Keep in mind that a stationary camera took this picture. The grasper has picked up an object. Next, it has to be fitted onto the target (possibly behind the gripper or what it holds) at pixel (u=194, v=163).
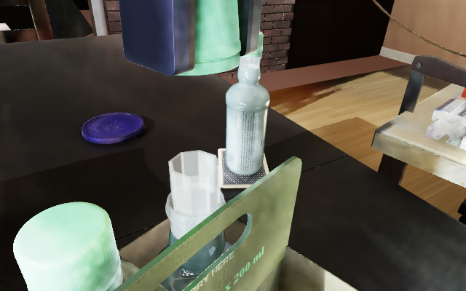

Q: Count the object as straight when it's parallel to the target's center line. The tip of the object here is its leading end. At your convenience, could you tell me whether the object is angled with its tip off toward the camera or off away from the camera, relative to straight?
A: Toward
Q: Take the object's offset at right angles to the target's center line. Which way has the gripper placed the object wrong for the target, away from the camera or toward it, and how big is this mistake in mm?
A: Toward the camera, 4.4 mm.
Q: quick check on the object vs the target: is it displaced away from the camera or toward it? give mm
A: toward the camera, 4.4 mm
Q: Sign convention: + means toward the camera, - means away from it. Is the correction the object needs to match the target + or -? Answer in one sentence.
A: The correction is -.
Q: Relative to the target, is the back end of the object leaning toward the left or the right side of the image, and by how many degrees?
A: Toward the left side, 4 degrees
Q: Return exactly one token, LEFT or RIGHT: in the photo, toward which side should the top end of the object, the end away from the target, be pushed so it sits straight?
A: RIGHT
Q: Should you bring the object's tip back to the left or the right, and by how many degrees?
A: The left, 4°
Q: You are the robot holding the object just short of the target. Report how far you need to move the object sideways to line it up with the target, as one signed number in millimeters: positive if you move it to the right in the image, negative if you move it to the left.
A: -3.5 mm
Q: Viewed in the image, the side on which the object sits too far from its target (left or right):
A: Right
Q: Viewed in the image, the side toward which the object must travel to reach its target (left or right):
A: Left
